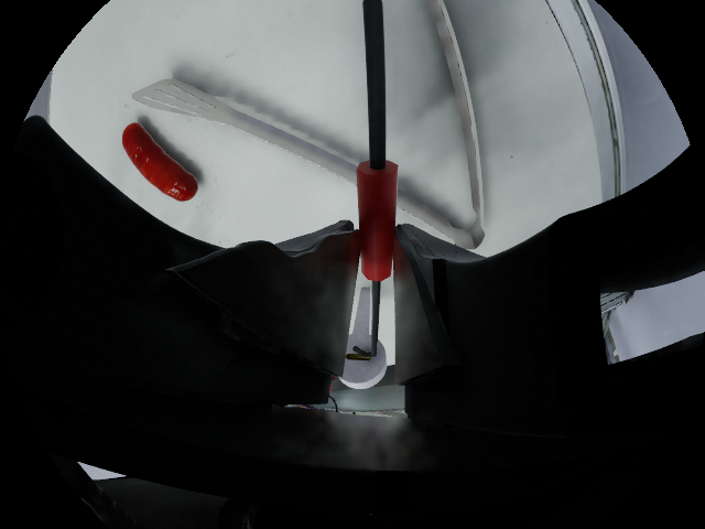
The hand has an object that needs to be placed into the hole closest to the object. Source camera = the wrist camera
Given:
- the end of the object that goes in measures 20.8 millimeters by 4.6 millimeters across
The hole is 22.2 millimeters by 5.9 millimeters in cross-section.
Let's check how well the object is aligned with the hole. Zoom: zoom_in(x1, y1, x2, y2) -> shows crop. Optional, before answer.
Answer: zoom_in(300, 290, 420, 410)
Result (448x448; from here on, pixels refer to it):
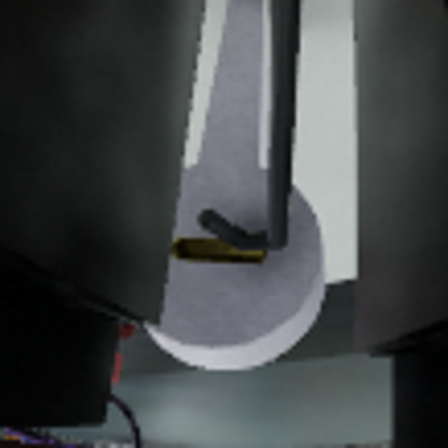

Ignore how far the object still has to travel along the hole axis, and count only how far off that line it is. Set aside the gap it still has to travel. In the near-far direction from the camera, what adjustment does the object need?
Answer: Move it farther from the camera.

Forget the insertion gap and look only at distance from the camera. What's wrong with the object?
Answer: Too close to the camera.

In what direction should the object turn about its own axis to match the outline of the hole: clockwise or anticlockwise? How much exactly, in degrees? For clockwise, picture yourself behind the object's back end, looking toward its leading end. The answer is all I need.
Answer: 6.3 degrees anticlockwise

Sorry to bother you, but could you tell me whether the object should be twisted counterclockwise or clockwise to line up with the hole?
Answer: Counterclockwise

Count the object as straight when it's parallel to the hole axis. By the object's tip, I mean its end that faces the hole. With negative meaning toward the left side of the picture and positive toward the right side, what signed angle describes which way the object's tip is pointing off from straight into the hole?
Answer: -6.3°
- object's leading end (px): (245, 245)
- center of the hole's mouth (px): (217, 250)
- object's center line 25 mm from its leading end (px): (243, 200)
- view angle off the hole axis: 22.4 degrees
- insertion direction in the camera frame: [0.16, 0.67, 0.73]
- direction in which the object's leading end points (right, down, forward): [0.06, 0.69, 0.72]
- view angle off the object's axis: 22.9 degrees

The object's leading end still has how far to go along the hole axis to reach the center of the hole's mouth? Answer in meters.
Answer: Can't tell exactly from this far: roughly 0.0000 to 0.0160 m. A closer look would settle it.
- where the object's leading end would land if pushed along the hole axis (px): (247, 251)
